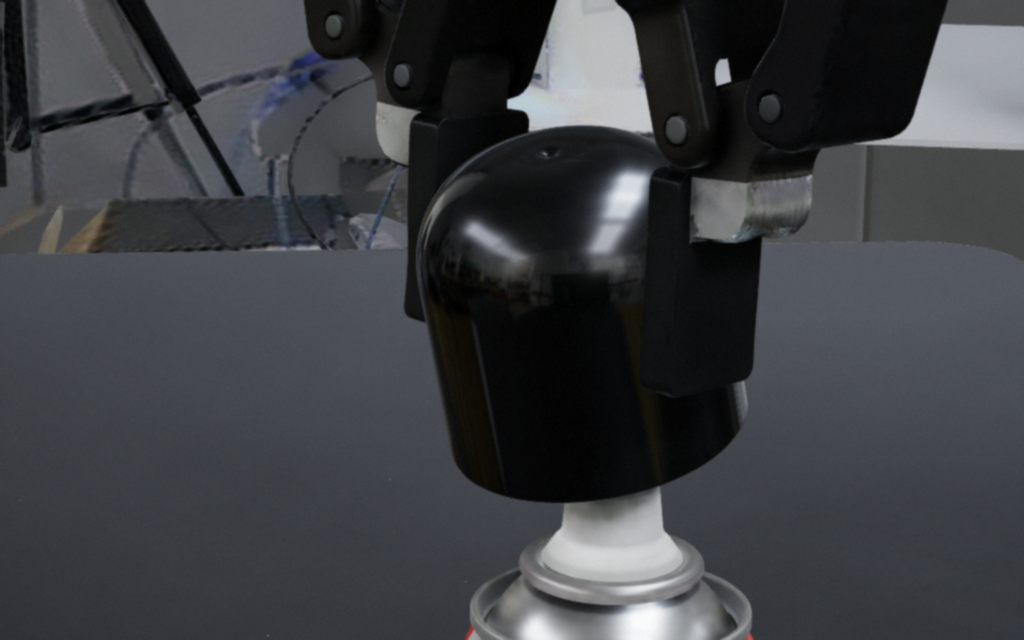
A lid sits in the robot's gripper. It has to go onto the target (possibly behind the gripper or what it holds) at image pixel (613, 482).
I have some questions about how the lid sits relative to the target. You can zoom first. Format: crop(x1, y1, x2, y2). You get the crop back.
crop(310, 0, 880, 570)
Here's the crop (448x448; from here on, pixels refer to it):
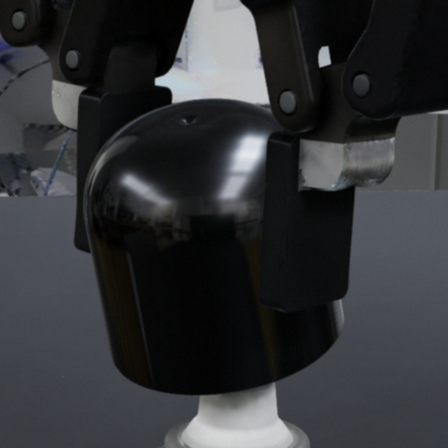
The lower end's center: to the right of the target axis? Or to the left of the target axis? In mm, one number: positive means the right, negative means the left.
-2.8
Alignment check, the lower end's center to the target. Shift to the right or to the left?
Right
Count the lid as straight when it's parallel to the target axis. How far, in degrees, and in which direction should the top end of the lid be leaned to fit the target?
10° to the right
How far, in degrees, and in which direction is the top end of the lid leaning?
10° to the left
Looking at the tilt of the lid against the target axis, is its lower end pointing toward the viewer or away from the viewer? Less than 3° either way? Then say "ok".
Away
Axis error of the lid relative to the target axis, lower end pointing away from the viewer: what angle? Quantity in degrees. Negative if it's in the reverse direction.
11
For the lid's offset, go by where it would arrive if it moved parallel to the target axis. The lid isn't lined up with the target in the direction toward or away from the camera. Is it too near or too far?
Too far
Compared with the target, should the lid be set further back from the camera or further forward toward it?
Further forward
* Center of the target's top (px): (238, 379)
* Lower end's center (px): (226, 333)
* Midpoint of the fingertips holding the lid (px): (207, 287)
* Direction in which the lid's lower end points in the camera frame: [0.17, 0.88, 0.44]
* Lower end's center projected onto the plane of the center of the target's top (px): (226, 374)
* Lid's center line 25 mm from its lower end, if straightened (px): (228, 225)
